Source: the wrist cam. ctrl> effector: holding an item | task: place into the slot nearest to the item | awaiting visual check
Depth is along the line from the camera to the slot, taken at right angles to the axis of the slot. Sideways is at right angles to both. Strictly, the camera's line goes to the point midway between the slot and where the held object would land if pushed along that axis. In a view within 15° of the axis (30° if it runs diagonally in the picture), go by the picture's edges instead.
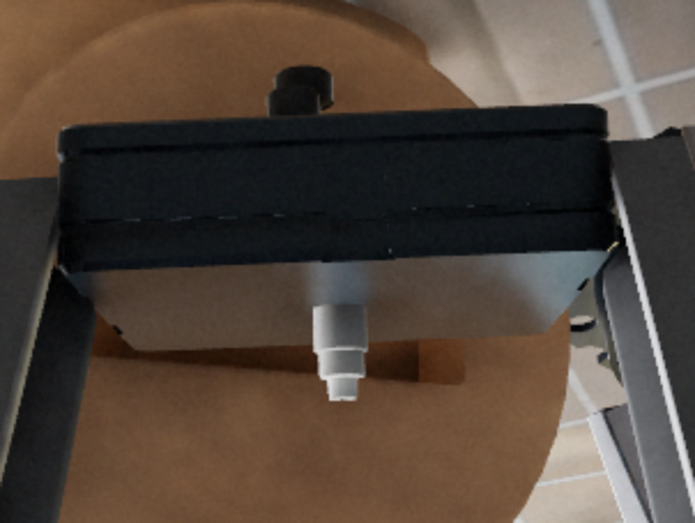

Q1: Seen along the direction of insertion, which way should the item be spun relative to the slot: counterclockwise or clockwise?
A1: It should be spun clockwise.

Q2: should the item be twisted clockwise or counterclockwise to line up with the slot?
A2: clockwise

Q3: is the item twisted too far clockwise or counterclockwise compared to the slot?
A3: counterclockwise

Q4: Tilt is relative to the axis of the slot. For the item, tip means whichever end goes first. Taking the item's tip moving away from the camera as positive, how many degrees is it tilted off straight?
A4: 17°

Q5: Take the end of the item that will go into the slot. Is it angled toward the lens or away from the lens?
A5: Away from the lens

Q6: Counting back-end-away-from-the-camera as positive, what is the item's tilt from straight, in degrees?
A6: -17 degrees

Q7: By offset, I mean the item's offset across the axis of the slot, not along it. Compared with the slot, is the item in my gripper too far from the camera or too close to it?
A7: It's too far from the camera.

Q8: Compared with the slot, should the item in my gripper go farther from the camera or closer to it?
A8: It should go closer to the camera.

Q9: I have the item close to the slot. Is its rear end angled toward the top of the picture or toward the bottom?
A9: Top

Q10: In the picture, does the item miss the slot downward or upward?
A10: It misses downward in the picture.
